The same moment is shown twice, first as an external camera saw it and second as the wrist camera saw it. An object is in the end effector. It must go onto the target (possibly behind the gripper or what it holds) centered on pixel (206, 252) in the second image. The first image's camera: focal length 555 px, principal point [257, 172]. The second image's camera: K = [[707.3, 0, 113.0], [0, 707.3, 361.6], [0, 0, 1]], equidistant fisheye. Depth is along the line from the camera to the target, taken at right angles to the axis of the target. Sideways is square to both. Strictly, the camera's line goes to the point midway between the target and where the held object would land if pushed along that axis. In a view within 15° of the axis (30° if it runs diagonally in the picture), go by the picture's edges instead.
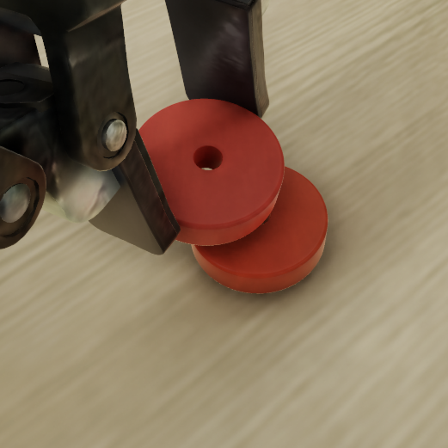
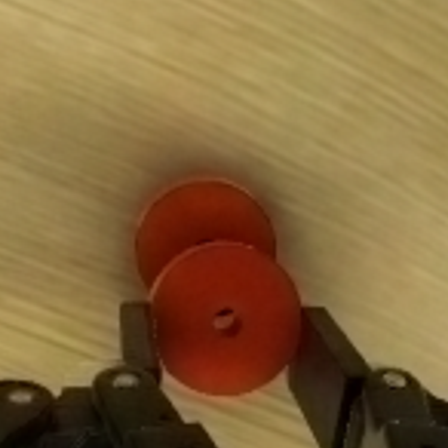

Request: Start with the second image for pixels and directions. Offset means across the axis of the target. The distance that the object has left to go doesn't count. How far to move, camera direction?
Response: 13 mm toward the camera.
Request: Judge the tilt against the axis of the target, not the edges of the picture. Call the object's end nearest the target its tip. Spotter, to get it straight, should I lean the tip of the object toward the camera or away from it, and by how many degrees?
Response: Toward the camera, 8.5°
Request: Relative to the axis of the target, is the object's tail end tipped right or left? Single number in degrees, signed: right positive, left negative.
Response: 5.5
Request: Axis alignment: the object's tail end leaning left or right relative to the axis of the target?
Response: right
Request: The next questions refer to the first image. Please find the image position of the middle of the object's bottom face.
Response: [205, 179]
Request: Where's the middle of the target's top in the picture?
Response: [257, 213]
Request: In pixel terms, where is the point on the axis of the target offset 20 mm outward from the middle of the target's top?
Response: [257, 164]
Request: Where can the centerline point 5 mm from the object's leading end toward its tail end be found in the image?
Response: [206, 168]
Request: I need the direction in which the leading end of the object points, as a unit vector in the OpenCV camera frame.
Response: [-0.13, 0.53, 0.84]
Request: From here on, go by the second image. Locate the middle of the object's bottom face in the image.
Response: [221, 314]
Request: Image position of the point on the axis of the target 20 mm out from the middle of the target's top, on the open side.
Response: [216, 276]
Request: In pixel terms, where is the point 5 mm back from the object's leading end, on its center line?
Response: [224, 318]
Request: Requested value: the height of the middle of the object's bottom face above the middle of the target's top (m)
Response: 0.010 m
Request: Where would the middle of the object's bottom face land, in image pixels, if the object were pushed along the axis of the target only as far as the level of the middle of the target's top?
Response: [215, 300]
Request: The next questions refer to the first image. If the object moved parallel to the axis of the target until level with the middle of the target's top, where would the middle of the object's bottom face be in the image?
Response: [208, 203]
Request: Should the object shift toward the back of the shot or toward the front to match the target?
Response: Toward the front
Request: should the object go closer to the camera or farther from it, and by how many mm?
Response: closer to the camera, 4 mm
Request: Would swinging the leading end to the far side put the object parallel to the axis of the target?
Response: no
